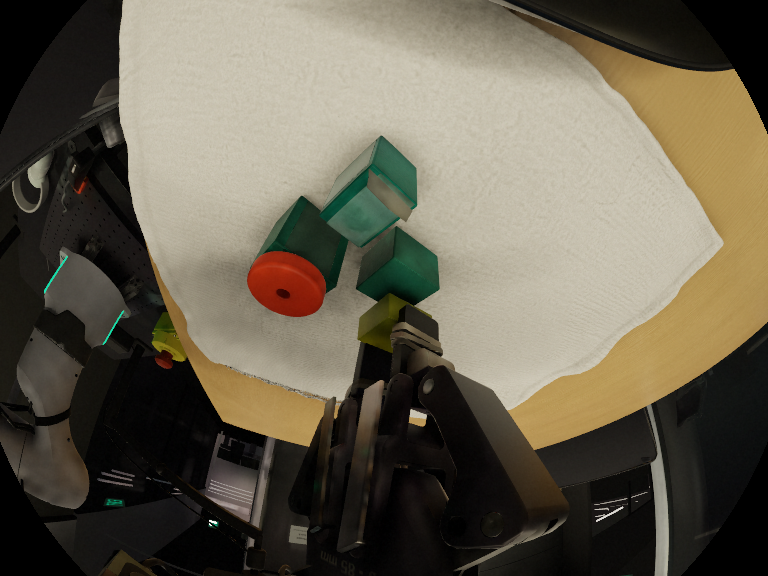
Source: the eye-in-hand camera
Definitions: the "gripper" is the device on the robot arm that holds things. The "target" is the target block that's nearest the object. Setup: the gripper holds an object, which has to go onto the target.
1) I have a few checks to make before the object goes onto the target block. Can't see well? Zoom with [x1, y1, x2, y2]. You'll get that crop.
[340, 220, 500, 380]
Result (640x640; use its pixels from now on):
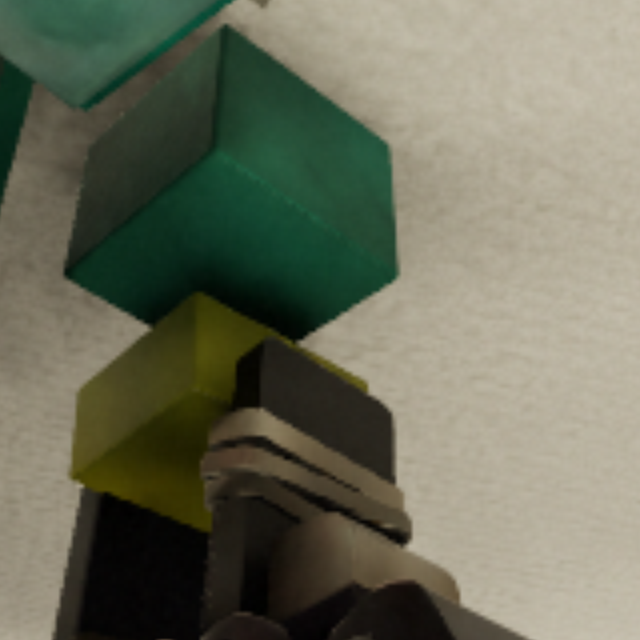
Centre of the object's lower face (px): x=222, y=384
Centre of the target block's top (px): x=229, y=278
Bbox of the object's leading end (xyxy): [75, 286, 370, 464]
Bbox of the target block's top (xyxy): [58, 149, 403, 382]
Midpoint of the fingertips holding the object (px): x=236, y=436
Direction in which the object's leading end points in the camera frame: [0.03, -0.74, 0.68]
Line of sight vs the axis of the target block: 49°
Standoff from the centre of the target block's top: 6 mm
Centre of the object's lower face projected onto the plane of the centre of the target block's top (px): x=224, y=349
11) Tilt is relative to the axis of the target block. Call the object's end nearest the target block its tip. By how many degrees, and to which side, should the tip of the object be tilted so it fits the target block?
3° to the right
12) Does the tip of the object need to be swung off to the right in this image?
Yes.
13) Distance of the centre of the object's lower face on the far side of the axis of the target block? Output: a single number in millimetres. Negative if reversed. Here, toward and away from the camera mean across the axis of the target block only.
15
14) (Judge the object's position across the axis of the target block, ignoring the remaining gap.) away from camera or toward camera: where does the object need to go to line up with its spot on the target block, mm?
toward camera, 15 mm
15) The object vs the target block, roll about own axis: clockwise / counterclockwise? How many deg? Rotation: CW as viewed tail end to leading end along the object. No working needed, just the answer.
2° counterclockwise
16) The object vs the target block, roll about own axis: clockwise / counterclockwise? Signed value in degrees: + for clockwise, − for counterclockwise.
-2
